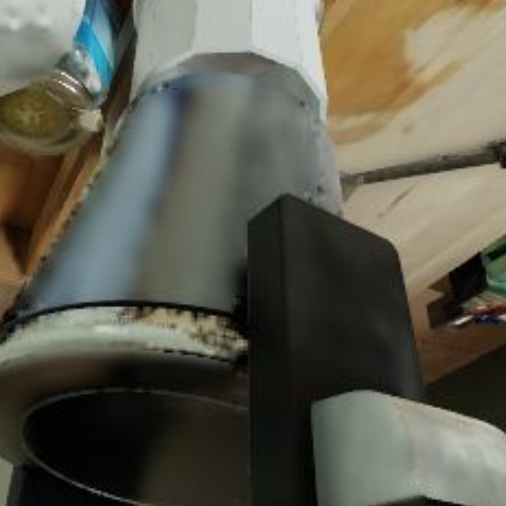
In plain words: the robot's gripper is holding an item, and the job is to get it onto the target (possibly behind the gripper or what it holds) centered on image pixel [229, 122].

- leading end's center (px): x=224, y=161
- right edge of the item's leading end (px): x=336, y=170
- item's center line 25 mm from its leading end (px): x=208, y=257
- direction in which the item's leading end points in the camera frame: [0.11, -0.71, 0.69]
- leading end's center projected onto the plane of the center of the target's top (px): x=223, y=143
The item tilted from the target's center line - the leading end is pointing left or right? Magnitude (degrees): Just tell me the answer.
7 degrees right
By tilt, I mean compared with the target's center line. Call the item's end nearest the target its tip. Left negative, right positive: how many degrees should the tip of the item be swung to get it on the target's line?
-7°
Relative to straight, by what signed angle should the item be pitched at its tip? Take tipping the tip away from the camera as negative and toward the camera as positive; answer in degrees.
+4°
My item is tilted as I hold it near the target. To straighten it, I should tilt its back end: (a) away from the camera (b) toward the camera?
a
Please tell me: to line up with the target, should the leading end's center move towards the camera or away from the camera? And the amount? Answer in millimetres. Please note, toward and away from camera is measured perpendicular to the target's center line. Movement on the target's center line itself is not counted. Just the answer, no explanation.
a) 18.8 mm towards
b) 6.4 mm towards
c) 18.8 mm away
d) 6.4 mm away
b
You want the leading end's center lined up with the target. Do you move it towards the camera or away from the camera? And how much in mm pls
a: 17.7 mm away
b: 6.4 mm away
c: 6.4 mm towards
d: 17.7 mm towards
c
